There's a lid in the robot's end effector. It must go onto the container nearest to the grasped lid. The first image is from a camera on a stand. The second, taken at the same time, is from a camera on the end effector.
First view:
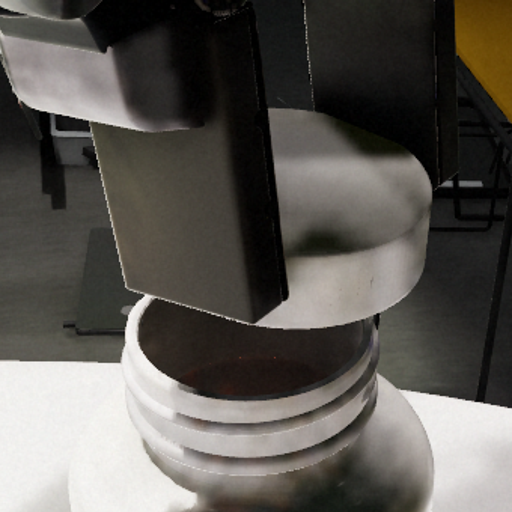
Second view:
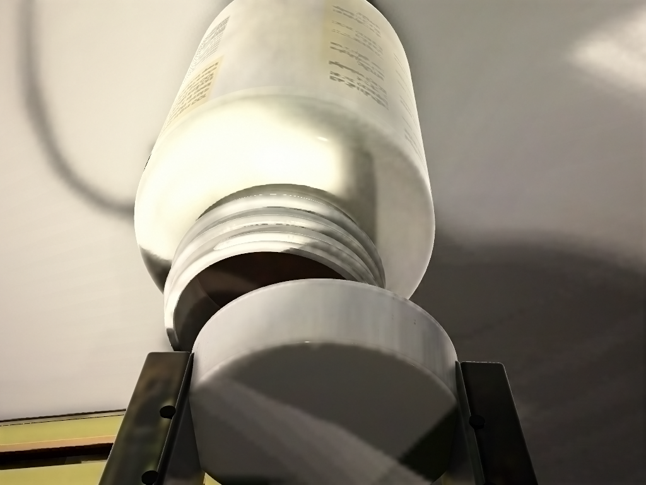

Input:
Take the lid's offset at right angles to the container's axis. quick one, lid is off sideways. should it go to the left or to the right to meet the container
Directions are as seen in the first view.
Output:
to the left

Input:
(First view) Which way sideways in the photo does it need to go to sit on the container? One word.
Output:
left

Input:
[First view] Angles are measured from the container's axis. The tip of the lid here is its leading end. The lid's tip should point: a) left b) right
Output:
b

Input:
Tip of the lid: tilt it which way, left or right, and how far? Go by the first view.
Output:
3° to the right

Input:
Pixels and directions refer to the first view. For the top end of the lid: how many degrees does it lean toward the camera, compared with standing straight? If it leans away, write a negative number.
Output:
+2°

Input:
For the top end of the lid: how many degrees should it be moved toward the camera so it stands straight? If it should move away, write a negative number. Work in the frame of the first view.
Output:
-2°

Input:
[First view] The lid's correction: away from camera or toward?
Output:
Toward the camera.

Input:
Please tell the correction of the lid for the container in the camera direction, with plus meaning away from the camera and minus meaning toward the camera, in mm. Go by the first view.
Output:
-6.7 mm
